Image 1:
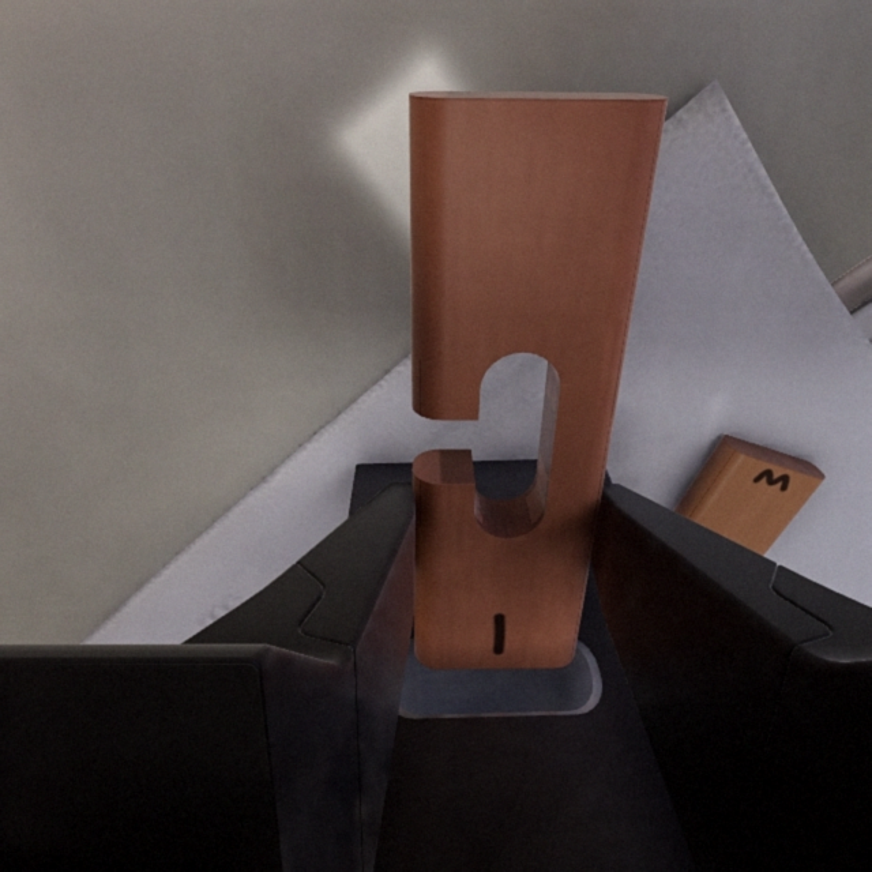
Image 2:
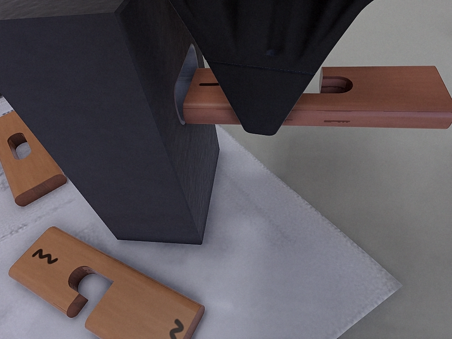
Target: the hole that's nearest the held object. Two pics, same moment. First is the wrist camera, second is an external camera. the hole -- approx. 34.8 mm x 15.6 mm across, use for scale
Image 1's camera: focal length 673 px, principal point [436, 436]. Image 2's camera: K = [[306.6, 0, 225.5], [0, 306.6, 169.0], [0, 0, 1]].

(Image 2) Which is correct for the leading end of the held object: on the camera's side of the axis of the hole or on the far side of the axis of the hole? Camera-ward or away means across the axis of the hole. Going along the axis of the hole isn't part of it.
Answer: far side
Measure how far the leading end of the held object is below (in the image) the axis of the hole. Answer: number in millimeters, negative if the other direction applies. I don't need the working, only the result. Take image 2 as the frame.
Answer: +4.7
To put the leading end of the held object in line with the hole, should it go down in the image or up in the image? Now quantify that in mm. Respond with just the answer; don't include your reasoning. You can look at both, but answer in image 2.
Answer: up, 4.7 mm
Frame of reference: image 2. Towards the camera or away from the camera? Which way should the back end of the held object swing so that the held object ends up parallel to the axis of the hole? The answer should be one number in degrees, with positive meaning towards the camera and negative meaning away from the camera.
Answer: -1
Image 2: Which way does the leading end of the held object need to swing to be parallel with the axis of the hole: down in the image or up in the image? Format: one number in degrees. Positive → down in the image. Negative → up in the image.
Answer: +1
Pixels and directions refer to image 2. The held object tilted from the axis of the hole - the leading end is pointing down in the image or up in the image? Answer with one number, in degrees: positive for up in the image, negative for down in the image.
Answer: +1
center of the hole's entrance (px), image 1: [491, 674]
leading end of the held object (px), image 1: [494, 647]
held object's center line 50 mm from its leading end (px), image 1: [513, 402]
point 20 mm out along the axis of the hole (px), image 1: [494, 589]
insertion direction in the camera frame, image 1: [0.02, 0.85, 0.52]
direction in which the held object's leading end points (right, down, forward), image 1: [-0.01, 0.86, 0.51]
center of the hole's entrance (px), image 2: [188, 82]
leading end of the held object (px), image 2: [192, 94]
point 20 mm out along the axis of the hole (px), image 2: [239, 81]
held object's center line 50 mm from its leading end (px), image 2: [322, 95]
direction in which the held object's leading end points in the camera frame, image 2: [-0.98, -0.05, 0.18]
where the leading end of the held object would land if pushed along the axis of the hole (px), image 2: [190, 94]
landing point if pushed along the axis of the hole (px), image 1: [494, 651]
